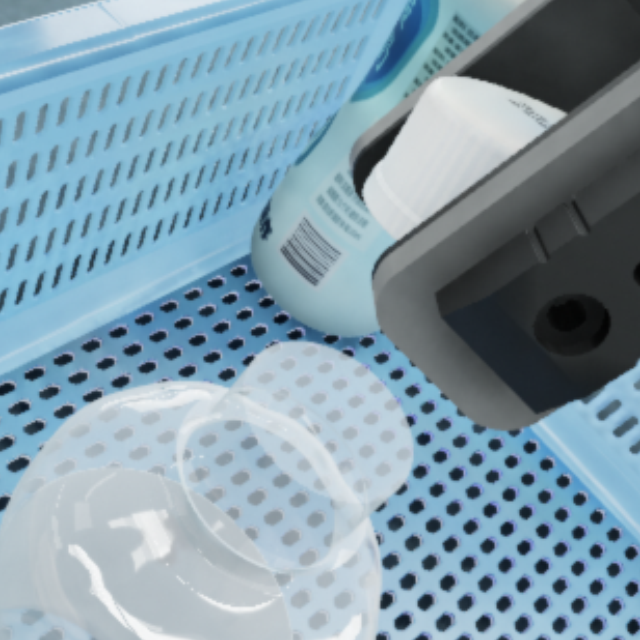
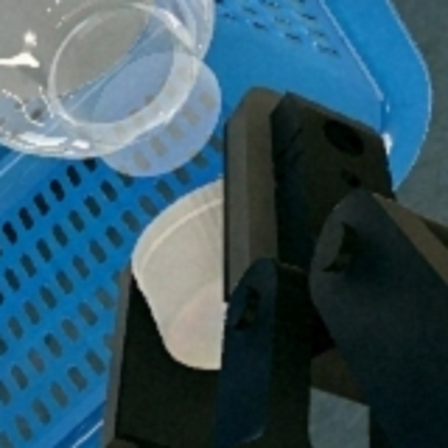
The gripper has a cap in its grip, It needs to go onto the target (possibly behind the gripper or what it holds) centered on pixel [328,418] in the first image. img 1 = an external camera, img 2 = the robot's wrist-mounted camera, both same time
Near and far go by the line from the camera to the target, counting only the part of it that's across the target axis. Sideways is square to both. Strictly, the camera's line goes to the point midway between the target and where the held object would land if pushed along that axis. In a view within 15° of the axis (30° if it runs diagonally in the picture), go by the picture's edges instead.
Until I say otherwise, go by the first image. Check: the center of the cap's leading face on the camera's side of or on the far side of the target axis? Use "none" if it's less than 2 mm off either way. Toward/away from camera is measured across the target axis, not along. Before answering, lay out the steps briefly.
The first image: leading end at x=485, y=248, target at x=328, y=418
The second image: leading end at x=227, y=235, target at x=158, y=116
Let g be the gap along the axis, d the offset away from the first image's camera, and s the offset to the right in the first image
s ≈ -0.4 mm
In the first image it looks 26.4 mm out along the axis: 0.71 g + 0.71 d = 26.4
In the second image it looks -4.1 mm across the axis (right is positive): -0.98 d - 0.18 s = -4.1
Solving: g = 32.9 mm, d = 4.3 mm
Final answer: far side

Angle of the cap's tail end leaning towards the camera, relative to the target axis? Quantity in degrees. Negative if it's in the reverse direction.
-16
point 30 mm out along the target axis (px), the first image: x=457, y=282
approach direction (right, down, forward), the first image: [-0.30, 0.62, 0.73]
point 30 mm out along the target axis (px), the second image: x=234, y=203
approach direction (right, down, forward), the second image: [-0.46, -0.47, 0.76]
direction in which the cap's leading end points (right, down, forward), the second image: [-0.35, -0.73, 0.58]
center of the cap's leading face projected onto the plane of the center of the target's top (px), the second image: x=144, y=134
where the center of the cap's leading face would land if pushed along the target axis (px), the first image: x=341, y=400
